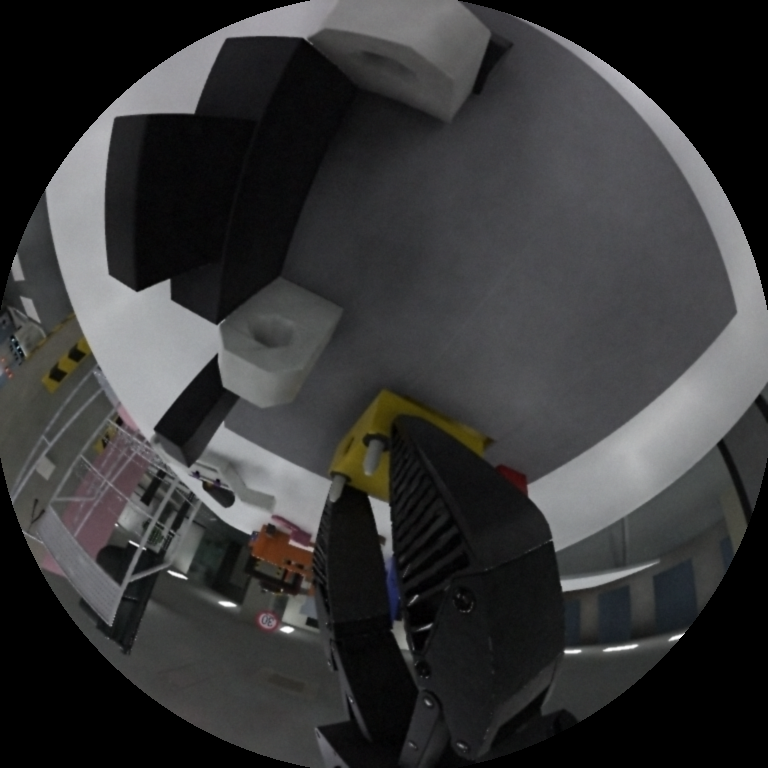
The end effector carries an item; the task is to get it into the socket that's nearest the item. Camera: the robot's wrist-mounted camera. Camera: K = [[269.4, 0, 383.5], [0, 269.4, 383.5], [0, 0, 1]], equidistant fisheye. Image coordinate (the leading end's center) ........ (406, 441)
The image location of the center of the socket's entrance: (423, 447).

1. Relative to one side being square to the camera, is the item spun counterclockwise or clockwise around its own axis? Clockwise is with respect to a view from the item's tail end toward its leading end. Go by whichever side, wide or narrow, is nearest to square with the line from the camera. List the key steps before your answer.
Across its leading end, its midline runs from (358, 418) to (448, 461)
Square to the camera, that would run from (354, 431) to (457, 451)
So it's rolled about 25° clockwise
Answer: clockwise
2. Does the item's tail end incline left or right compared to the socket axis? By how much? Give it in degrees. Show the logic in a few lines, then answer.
Leading end at (406, 441)
10 mm back along its center line: (401, 461)
If it were straight, that would be at (402, 461)
The difference has a component of 0.6 px left
At about 2.47 px/mm, that's 0.6 / 2.47 = 0.2 mm
Its tail end leans asin(0.2 / 10) = 1° that way, so its leading end points right
Answer: left, 1°
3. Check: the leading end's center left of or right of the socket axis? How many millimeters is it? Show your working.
Leading end at (406, 441), socket at (423, 447)
Gap along the axis ≈ 5.2 mm
Pushed straight in, it lands at (407, 432)
Its miss has a component of 17.8 px left
Scale that way ≈ 2.21 px/mm
Offset = 17.8 / 2.21 = 8.1 mm
Answer: left, 8.1 mm
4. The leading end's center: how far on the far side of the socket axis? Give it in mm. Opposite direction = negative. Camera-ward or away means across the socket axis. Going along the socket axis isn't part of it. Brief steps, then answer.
Leading end at (406, 441), socket at (423, 447)
Gap along the axis ≈ 5.2 mm
Pushed straight in, it lands at (407, 432)
Its miss has a component of 12.5 px closer to the camera
Scale that way ≈ 1.31 px/mm
Offset = 12.5 / 1.31 = 9.5 mm
Answer: -9.5
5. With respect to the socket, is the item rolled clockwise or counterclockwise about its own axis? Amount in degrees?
clockwise, 1°
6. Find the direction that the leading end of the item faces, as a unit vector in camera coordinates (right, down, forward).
[0.21, -0.67, 0.71]
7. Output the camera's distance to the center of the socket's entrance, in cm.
12.7 cm
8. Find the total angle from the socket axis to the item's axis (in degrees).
2°
